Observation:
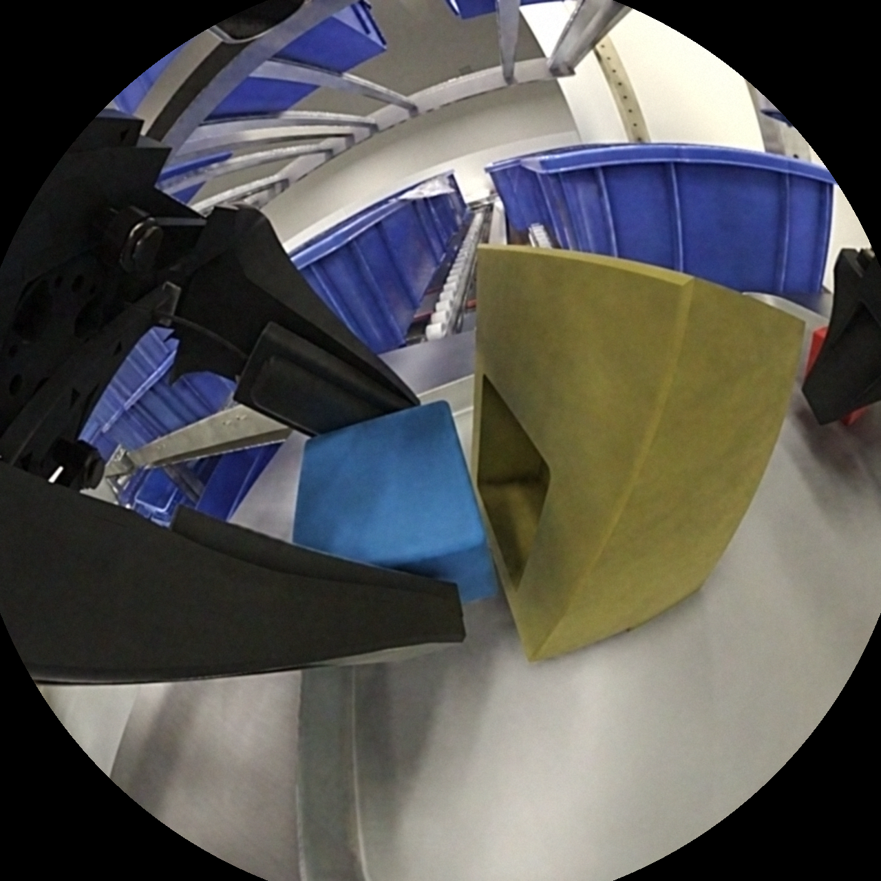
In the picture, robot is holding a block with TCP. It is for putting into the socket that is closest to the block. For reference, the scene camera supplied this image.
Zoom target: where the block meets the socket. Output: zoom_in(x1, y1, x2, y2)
zoom_in(240, 320, 660, 740)
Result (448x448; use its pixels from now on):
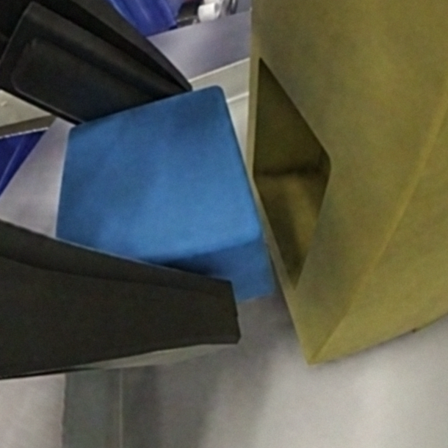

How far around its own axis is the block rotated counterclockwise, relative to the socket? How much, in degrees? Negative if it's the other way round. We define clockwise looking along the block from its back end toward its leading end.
-11

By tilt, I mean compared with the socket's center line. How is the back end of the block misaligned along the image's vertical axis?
Tilted down

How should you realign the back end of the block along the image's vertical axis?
Tilt it up

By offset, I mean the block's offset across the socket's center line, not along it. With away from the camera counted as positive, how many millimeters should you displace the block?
2.4 mm

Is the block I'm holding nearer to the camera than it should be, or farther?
It's nearer than it should be.

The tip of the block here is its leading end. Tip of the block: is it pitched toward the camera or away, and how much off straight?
Toward, 11°

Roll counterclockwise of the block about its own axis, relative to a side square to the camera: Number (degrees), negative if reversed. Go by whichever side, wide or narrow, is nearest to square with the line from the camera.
32

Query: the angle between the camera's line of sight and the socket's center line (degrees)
73 deg

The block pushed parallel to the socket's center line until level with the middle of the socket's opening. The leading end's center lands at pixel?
[284, 188]

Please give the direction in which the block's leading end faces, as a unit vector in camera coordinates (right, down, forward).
[0.96, -0.26, -0.04]

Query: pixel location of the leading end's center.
[251, 193]

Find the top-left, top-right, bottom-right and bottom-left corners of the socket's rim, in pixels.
[259, 54], [333, 162], [294, 293], [252, 176]

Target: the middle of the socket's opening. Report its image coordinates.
[278, 171]

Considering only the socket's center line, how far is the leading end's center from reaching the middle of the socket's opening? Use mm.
7.6 mm
